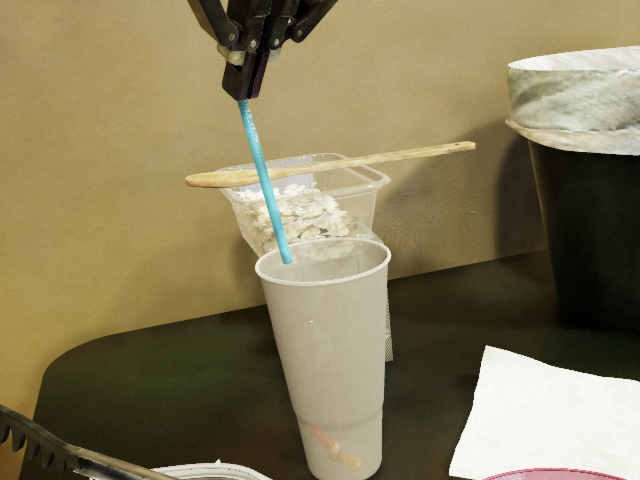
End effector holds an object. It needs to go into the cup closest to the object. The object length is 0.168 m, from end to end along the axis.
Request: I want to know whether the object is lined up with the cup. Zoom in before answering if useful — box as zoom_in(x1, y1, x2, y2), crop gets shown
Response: zoom_in(70, 100, 450, 480)
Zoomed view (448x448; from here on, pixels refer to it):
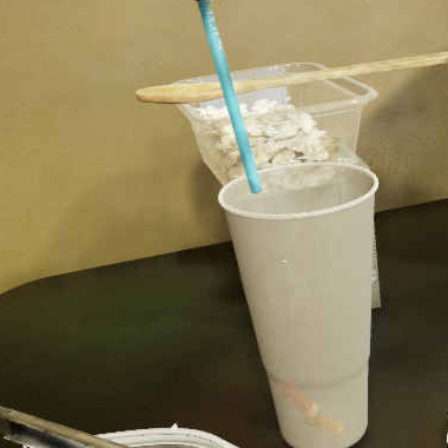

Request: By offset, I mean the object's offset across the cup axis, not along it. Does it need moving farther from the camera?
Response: Yes.

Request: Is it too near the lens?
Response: Yes

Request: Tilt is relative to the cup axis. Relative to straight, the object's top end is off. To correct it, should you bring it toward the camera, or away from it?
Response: toward

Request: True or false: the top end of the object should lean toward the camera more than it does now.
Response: True

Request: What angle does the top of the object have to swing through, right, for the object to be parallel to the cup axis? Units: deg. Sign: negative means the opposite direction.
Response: 9
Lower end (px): (257, 193)
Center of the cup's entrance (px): (297, 186)
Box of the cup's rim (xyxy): [222, 162, 374, 213]
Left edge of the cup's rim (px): (221, 195)
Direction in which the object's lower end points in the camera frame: [0.27, 0.96, 0.02]
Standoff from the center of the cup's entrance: 0.29 cm
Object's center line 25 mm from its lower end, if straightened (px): (252, 153)
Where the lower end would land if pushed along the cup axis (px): (258, 197)
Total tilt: 19°
